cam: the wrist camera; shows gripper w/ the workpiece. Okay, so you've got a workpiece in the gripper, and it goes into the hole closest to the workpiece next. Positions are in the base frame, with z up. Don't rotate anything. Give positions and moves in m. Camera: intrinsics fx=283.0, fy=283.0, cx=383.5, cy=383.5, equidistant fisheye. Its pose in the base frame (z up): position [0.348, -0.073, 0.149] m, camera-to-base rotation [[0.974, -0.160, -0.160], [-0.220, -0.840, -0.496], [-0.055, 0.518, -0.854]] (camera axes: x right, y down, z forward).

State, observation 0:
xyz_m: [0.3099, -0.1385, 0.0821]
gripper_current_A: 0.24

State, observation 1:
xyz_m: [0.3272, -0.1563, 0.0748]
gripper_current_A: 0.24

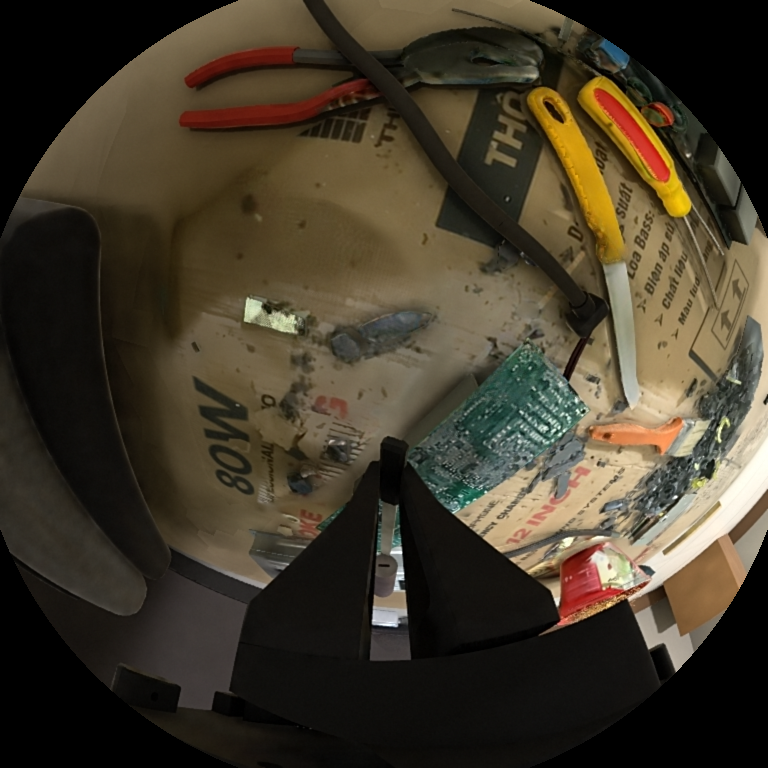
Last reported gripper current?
0.24 A
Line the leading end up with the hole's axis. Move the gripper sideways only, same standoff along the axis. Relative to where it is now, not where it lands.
[-0.0004, 0.0001, 0.0073]
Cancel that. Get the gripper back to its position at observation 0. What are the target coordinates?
[0.3099, -0.1385, 0.0821]
